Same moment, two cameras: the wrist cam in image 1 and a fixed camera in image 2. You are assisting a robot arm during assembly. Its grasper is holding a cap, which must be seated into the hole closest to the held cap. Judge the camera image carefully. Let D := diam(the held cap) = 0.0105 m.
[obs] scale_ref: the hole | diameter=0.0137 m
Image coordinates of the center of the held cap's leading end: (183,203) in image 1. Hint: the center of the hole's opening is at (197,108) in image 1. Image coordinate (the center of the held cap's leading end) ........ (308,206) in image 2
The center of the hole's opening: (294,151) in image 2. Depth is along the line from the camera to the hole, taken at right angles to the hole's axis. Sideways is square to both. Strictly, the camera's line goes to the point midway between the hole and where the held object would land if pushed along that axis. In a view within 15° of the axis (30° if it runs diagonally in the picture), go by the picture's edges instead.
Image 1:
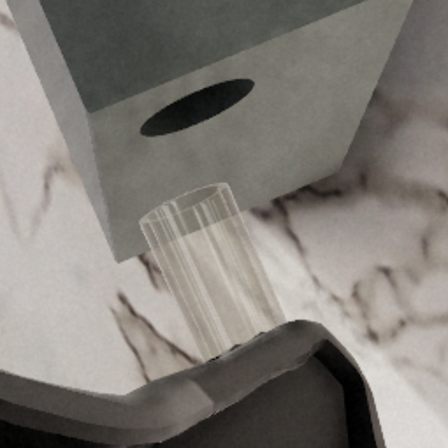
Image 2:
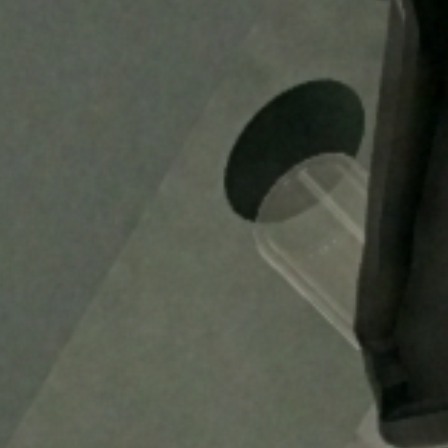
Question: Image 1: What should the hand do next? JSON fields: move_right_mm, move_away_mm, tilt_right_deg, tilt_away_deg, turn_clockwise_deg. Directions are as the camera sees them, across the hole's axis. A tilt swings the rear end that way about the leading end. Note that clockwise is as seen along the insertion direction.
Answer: {"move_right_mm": 5.6, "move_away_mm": 0.1, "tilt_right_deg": 0, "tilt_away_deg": -1, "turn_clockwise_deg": 0}
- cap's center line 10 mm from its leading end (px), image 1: (221,287)
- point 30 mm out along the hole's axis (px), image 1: (312,362)
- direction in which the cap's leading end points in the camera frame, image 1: [-0.39, -0.88, 0.27]
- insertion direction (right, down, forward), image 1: [-0.38, -0.88, 0.29]
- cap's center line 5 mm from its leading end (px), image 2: (343,242)
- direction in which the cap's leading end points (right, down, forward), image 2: [-0.52, -0.55, 0.65]
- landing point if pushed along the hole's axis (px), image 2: (244,145)
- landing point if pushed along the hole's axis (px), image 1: (150,128)
